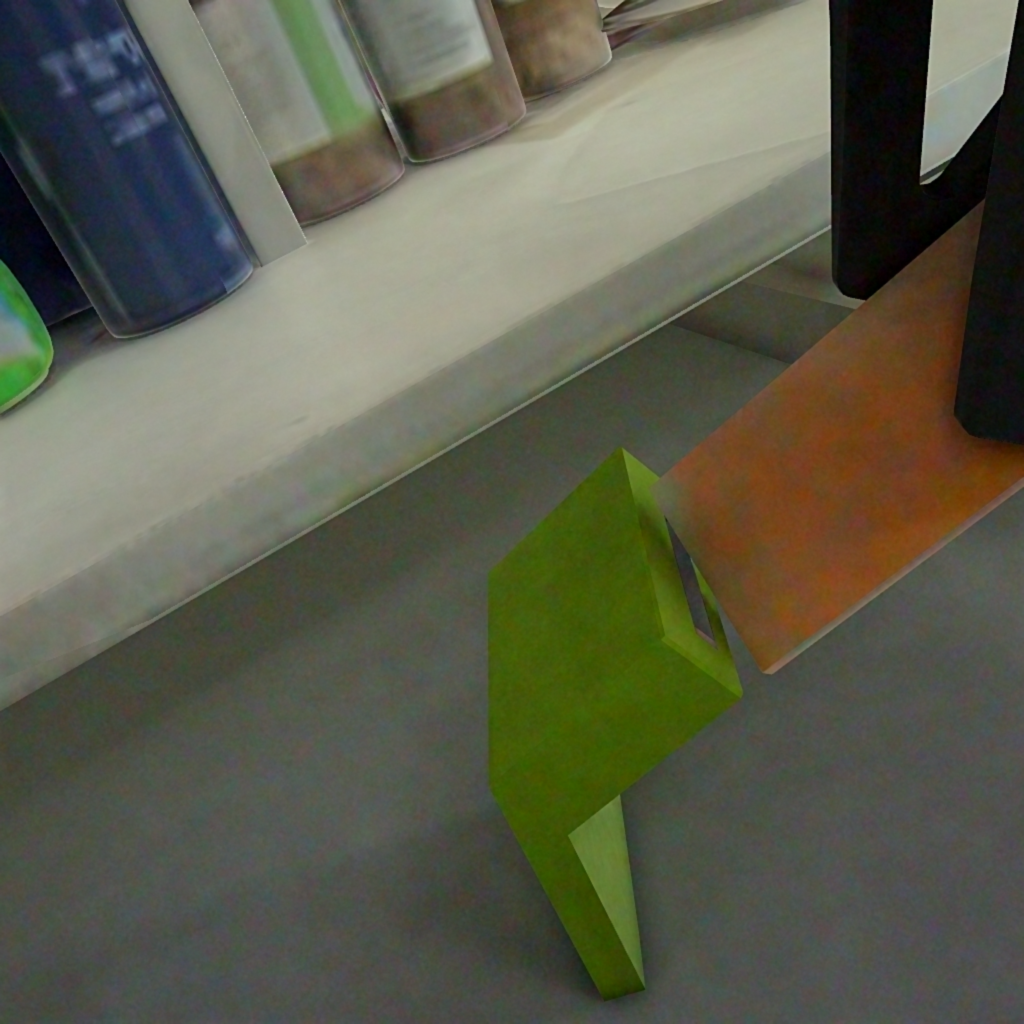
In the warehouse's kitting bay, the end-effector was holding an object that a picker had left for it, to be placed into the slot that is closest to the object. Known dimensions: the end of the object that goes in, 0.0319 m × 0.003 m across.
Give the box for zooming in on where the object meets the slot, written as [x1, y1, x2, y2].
[514, 330, 1024, 840]
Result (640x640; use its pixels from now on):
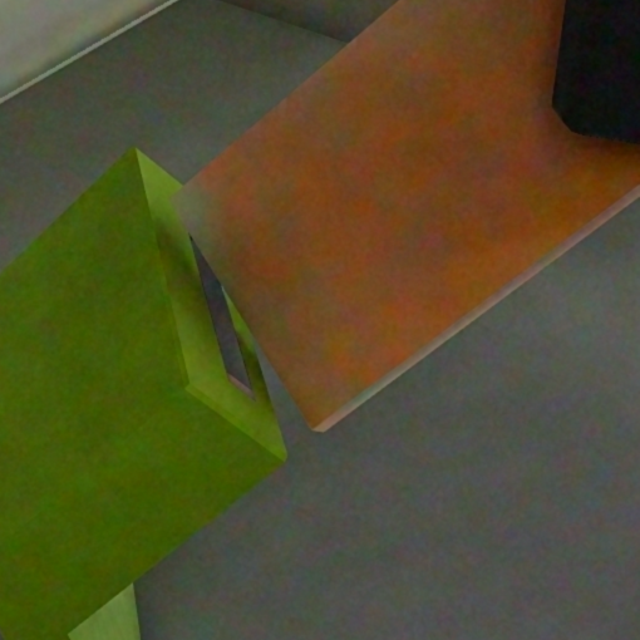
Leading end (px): (240, 311)
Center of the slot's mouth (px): (214, 293)
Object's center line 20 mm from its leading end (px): (383, 197)
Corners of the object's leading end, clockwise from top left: (165, 201), (178, 206), (323, 432), (311, 430)
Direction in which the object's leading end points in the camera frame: [-0.68, 0.62, 0.38]
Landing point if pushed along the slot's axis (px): (227, 323)
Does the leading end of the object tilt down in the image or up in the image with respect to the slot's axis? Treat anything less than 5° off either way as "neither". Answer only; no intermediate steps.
neither
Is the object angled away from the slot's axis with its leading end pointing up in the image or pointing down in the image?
Up
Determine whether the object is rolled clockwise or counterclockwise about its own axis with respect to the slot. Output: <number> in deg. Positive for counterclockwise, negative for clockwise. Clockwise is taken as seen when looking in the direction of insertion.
34
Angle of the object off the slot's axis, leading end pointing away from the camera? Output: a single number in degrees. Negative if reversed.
0
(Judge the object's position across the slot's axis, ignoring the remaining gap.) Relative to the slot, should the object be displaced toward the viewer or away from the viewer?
Away from the viewer
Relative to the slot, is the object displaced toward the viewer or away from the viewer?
Toward the viewer
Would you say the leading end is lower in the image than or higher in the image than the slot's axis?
Lower
